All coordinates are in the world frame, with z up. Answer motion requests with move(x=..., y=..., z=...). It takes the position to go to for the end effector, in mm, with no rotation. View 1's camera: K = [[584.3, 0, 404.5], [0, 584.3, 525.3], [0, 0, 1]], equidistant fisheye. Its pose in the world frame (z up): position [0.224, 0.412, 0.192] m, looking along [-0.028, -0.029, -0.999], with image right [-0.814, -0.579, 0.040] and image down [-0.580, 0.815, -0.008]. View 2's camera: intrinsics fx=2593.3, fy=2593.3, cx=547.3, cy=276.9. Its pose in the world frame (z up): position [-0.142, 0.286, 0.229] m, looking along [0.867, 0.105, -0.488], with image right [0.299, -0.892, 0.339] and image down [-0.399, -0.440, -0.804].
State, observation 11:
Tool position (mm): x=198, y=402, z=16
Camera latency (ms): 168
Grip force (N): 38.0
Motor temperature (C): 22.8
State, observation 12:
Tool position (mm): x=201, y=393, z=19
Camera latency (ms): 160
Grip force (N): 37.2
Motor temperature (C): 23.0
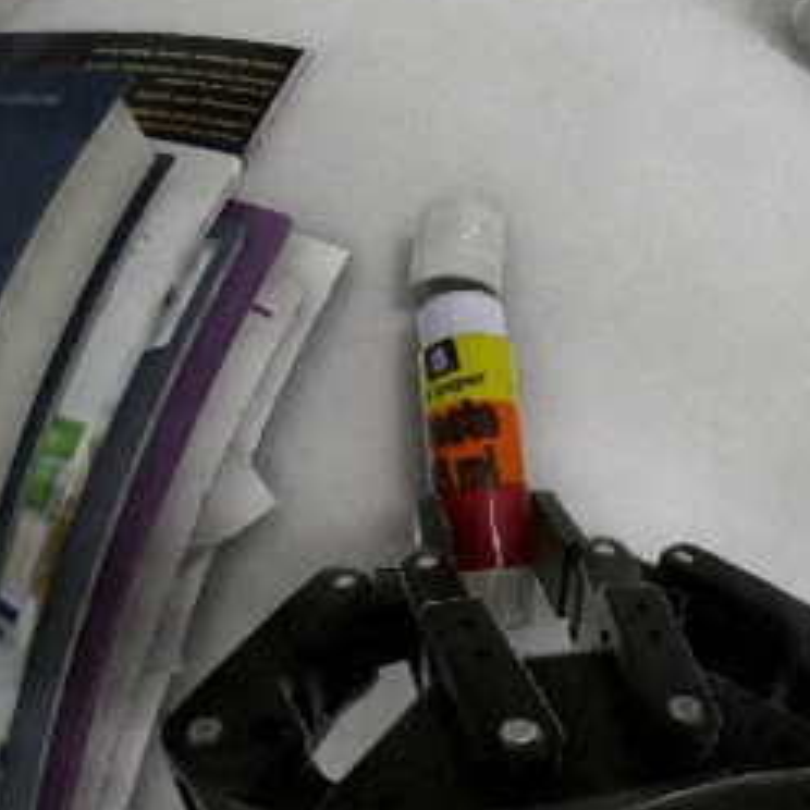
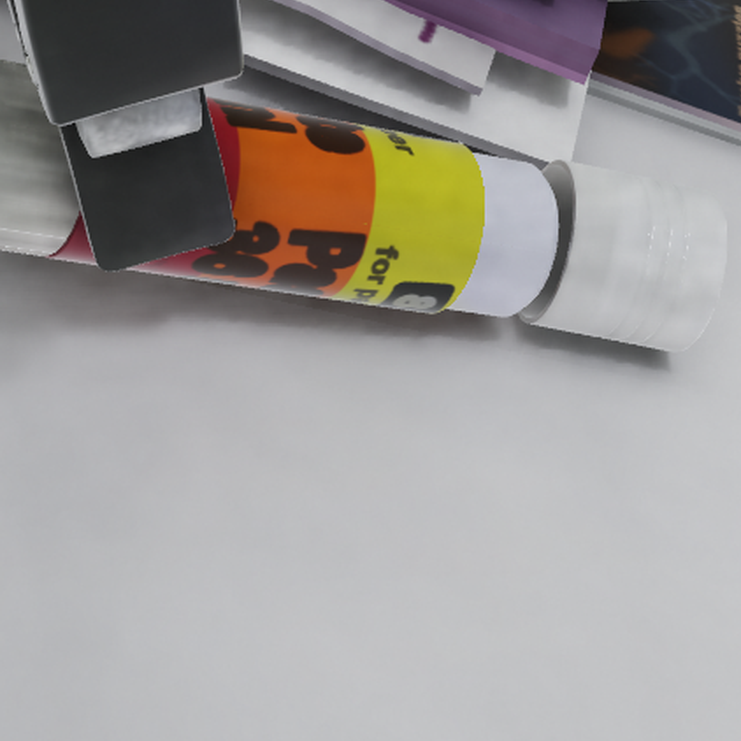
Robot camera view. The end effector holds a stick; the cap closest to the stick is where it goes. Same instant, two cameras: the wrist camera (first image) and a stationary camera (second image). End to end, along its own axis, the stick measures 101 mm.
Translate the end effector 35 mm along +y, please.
move(x=201, y=428, z=19)
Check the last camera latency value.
160 ms
